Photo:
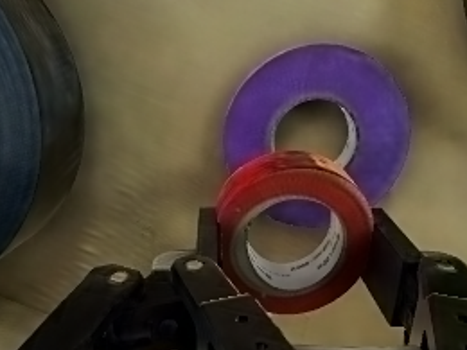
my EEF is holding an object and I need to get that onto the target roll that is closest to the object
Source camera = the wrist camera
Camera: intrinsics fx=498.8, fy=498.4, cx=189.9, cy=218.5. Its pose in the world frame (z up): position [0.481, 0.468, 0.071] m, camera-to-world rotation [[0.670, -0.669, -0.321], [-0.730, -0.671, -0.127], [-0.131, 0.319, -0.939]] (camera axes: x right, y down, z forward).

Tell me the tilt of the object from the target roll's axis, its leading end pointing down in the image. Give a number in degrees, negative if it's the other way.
-7
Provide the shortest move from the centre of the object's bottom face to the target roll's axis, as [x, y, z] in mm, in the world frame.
[24.2, 5.5, 0.0]
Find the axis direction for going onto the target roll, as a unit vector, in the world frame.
[0.00, 0.00, -1.00]
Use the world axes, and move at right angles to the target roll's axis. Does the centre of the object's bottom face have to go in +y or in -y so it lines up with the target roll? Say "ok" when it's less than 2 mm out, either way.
+y
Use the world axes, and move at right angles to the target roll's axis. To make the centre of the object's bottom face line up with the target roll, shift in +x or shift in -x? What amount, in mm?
+x, 24.2 mm
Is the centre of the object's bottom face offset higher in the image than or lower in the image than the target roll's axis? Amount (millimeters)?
Lower, 21.6 mm
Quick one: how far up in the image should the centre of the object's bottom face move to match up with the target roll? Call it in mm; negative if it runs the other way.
21.6
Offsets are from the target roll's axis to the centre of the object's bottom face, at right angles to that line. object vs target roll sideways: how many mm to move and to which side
12.3 mm, right
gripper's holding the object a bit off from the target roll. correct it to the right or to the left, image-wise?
to the right
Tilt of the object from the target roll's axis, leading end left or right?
Left
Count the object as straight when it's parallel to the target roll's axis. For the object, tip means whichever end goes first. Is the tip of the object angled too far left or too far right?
Too far left
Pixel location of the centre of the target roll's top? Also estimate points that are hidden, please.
(315, 141)
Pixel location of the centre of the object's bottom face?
(285, 222)
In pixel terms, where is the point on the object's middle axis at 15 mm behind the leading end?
(292, 243)
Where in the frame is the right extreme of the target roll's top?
(412, 143)
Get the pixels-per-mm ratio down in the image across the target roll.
2.5
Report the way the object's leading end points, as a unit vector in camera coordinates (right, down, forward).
[0.02, -0.43, 0.90]
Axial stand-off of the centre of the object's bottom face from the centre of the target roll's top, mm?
Can't tell exactly from nearly end-on: probably 32 to 54 mm. A side view would settle it.
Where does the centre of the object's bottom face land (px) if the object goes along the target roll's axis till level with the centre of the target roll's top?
(281, 192)
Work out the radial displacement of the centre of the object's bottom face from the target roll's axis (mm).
24.9 mm
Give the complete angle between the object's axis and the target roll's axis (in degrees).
9°
